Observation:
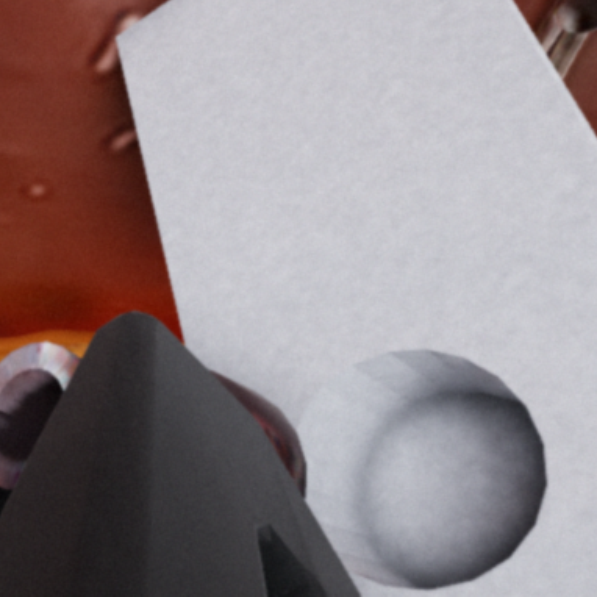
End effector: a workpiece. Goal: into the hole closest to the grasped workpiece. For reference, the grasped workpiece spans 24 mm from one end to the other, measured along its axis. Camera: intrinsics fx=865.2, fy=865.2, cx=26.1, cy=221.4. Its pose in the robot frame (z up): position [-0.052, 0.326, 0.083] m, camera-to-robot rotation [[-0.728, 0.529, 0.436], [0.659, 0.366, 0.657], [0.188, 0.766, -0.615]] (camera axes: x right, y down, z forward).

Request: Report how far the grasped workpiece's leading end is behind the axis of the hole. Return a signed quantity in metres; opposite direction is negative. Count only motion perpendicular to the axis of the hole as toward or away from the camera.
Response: 0.0121

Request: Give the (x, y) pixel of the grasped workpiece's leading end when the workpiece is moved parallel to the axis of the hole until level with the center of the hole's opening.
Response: (245, 490)

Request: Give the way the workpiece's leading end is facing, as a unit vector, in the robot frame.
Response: [0.03, 1.00, 0.01]

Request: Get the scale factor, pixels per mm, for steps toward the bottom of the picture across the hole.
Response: 13.1

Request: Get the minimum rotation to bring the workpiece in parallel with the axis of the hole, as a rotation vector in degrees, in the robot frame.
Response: [0, 0, 1]

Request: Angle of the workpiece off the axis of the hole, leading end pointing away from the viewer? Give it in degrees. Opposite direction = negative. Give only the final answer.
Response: 1

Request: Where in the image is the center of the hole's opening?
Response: (406, 464)

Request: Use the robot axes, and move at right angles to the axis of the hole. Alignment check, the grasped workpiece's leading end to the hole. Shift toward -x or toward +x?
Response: -x

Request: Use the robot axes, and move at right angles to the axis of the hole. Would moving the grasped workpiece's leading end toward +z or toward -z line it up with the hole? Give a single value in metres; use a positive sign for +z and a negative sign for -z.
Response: 0.0034

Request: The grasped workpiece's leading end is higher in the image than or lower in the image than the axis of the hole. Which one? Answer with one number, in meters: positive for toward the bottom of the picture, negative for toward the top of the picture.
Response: 0.0067

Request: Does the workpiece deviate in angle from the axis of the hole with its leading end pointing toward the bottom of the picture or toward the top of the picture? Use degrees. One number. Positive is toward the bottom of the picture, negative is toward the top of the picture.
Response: 1

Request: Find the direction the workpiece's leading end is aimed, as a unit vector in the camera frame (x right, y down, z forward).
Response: [0.64, 0.38, 0.66]

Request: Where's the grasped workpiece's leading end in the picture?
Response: (219, 482)

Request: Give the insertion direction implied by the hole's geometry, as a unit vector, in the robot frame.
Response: [0.00, 1.00, 0.00]

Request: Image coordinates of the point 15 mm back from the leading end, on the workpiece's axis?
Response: (116, 443)
